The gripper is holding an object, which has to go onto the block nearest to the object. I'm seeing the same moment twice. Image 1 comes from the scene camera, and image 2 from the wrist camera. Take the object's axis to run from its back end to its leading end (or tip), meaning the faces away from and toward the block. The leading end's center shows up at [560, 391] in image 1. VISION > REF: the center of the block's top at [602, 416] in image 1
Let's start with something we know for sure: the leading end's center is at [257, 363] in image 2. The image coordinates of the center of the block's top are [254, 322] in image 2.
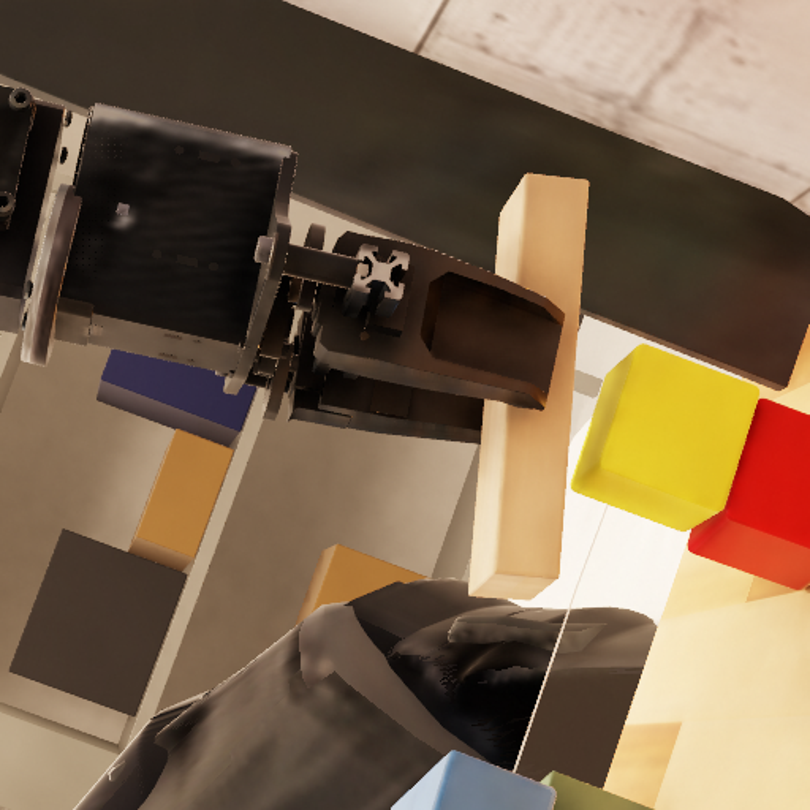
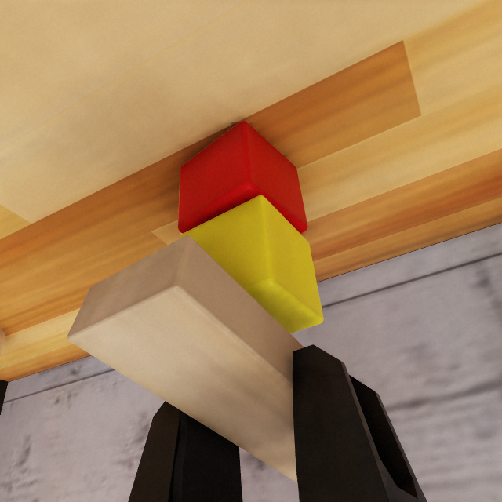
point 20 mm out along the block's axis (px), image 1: [518, 385]
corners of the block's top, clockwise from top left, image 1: [605, 370], [640, 338], [598, 465], [566, 492]
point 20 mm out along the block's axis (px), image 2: [261, 395]
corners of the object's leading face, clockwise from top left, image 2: [88, 286], [189, 231], [379, 418], [296, 438]
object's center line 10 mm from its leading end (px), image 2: [256, 398]
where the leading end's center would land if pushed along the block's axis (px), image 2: [254, 325]
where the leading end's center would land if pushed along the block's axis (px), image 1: [606, 408]
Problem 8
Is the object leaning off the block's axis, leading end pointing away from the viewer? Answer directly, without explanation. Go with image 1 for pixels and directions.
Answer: yes
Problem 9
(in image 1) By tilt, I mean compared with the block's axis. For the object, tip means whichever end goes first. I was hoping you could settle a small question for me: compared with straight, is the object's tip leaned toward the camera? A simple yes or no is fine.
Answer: No
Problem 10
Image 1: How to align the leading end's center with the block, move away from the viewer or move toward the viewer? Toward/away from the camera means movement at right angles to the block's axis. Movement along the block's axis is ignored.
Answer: away
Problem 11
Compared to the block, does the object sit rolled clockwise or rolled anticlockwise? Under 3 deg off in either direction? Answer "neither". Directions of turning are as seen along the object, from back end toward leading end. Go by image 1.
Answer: neither
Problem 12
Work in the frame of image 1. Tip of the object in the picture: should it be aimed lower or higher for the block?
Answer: lower
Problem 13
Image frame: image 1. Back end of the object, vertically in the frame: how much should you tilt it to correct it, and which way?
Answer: 13°, up
